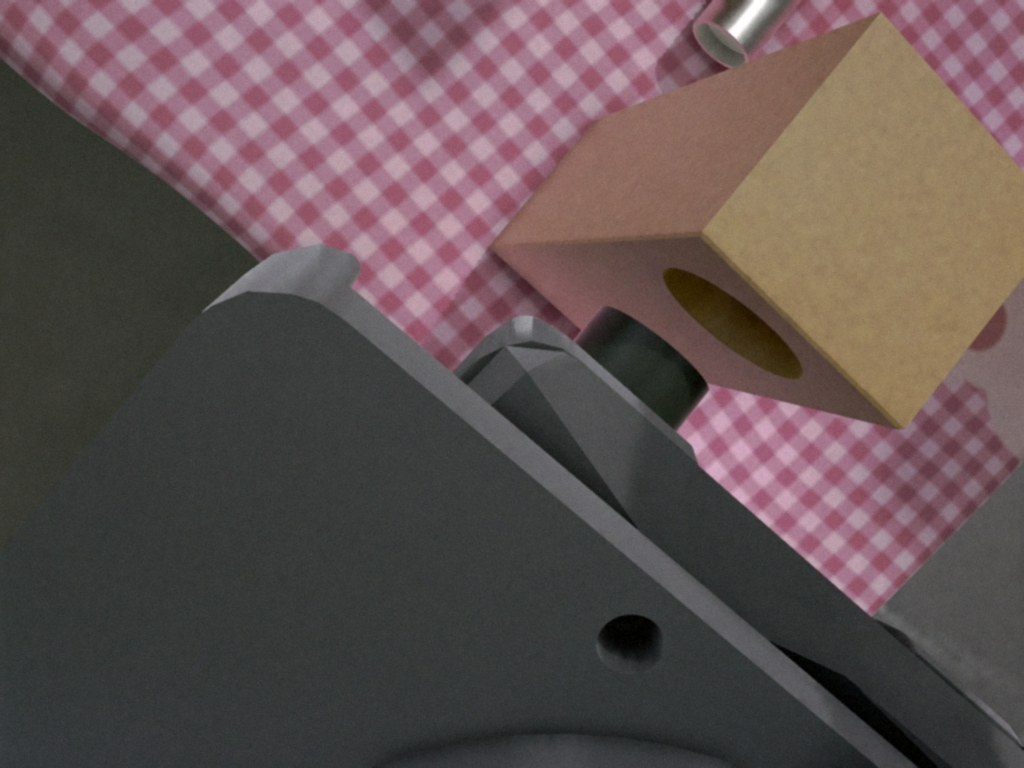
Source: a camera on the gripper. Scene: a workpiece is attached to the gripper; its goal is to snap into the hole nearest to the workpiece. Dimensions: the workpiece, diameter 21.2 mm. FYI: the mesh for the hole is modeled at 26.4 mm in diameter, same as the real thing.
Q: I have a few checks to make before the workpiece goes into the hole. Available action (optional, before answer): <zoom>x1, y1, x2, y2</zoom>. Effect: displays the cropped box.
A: <zoom>550, 140, 870, 460</zoom>
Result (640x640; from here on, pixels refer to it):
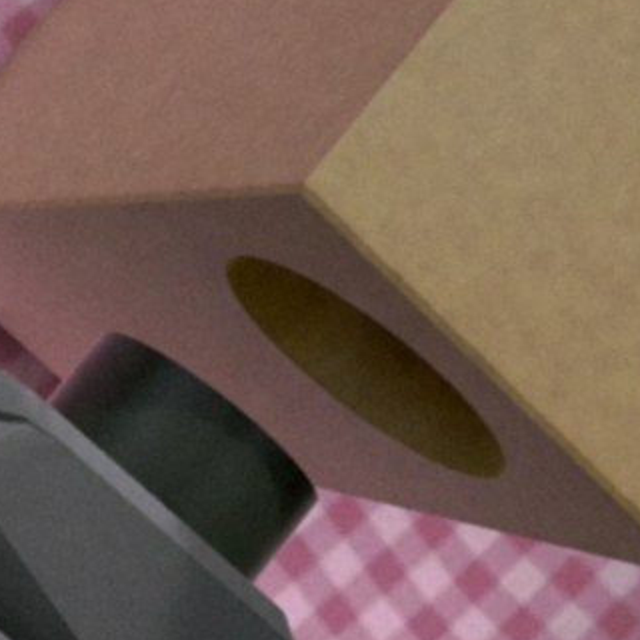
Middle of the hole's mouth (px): [362, 368]
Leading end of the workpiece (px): [207, 419]
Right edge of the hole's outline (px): [499, 476]
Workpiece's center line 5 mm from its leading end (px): [167, 469]
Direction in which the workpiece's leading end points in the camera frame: [0.63, -0.77, 0.09]
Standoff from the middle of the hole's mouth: 10.2 mm
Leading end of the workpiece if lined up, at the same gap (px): [279, 470]
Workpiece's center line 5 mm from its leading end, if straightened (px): [167, 468]
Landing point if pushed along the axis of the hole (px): [288, 319]
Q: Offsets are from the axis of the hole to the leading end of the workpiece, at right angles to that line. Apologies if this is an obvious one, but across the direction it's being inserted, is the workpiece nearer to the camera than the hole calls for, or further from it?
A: further
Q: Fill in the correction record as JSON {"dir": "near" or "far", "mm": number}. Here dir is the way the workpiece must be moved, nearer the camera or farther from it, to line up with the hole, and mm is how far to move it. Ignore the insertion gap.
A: {"dir": "near", "mm": 1.9}
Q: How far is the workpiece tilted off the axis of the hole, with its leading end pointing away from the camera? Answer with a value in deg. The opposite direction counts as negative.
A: 0
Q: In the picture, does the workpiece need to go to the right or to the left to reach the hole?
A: It needs to go to the right.
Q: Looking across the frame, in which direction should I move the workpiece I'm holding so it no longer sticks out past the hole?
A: To the right.
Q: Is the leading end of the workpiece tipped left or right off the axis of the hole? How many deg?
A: 0°
